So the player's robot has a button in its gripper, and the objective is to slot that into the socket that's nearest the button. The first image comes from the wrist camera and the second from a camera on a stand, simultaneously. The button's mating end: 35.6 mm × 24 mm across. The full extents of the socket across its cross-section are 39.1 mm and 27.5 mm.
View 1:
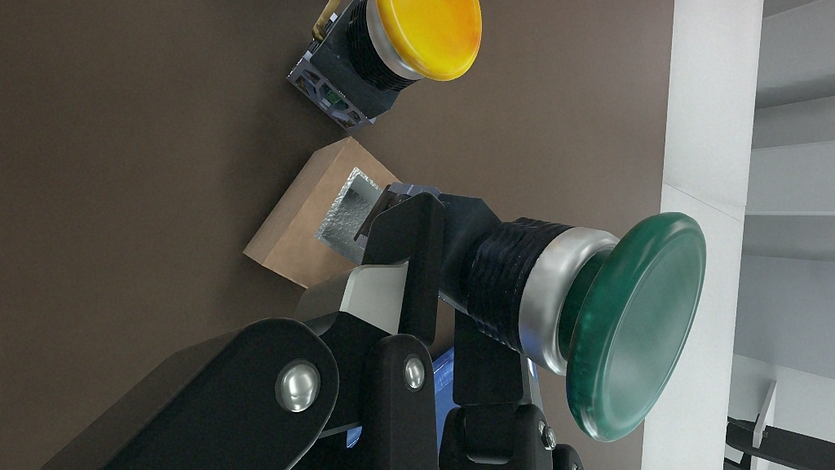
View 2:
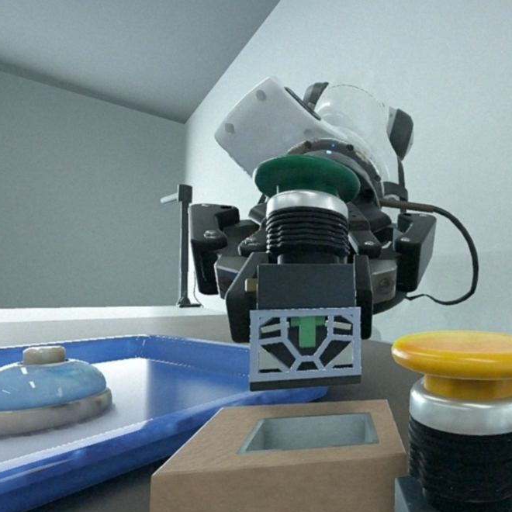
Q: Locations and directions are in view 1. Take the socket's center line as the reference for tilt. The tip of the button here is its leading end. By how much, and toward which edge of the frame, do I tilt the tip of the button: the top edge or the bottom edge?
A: 8.3° toward the bottom edge
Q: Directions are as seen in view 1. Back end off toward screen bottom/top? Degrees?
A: Toward screen bottom, 8.3°
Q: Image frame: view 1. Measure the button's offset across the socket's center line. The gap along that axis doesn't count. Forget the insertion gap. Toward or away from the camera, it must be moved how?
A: Toward the camera
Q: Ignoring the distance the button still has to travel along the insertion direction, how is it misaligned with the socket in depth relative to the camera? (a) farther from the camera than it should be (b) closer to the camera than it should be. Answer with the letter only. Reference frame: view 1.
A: a
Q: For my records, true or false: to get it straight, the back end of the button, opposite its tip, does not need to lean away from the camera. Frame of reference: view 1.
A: False
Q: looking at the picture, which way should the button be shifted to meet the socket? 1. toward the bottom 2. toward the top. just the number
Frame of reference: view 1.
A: 2
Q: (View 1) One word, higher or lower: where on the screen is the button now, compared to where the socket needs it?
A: lower
